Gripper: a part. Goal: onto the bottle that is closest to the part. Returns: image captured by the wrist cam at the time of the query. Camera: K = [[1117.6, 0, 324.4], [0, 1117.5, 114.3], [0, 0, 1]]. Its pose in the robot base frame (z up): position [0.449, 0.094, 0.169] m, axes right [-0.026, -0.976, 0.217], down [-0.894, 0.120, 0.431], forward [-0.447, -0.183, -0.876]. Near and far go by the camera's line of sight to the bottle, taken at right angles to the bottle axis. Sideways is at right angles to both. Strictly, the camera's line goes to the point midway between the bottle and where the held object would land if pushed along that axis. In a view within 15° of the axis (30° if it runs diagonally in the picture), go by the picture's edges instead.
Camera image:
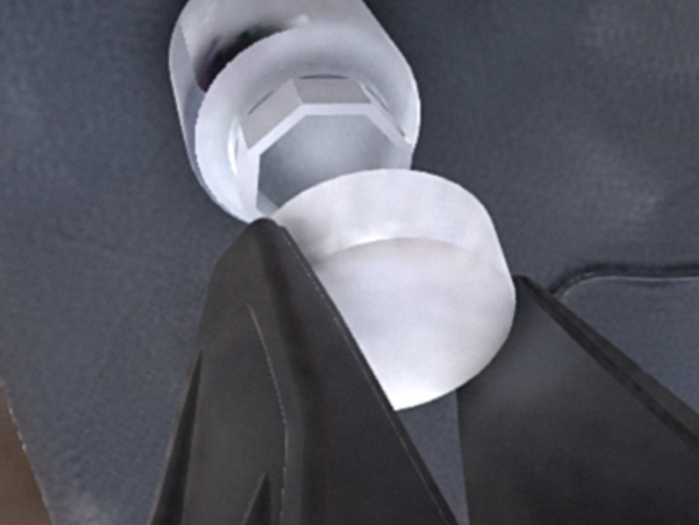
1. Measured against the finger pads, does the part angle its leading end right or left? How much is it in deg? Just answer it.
0 deg
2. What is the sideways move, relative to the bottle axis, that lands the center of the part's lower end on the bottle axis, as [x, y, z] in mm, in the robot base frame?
[-1.0, 0.2, 0.0]
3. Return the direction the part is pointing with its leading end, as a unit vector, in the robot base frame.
[0.22, -0.09, -0.97]
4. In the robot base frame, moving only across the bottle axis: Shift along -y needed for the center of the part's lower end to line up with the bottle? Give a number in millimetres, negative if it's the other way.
-0.2
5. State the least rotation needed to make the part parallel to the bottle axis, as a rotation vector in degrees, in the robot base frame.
[5, 12, 0]
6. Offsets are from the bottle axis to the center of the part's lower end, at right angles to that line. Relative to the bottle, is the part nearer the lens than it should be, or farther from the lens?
Nearer
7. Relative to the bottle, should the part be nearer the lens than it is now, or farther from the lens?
Farther
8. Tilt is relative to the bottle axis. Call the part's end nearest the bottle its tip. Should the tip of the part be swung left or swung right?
It should be swung left.
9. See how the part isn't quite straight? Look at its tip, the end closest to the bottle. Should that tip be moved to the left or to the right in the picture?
Left
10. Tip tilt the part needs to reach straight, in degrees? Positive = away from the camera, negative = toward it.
+10°
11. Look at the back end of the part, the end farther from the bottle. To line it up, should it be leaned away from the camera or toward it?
Toward it
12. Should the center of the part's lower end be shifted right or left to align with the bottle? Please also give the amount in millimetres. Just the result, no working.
0.6 mm left
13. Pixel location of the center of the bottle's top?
(329,179)
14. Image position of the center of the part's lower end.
(369,254)
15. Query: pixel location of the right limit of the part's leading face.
(489,215)
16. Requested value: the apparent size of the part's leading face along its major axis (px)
250
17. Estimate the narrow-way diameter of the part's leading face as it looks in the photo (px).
173
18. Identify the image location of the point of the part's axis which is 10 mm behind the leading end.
(385,326)
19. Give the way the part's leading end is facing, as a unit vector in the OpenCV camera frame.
[-0.13, -0.62, 0.77]
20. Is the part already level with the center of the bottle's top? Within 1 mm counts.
No
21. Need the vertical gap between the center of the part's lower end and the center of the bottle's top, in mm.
18.5
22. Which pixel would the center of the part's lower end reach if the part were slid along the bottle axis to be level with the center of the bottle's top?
(331,172)
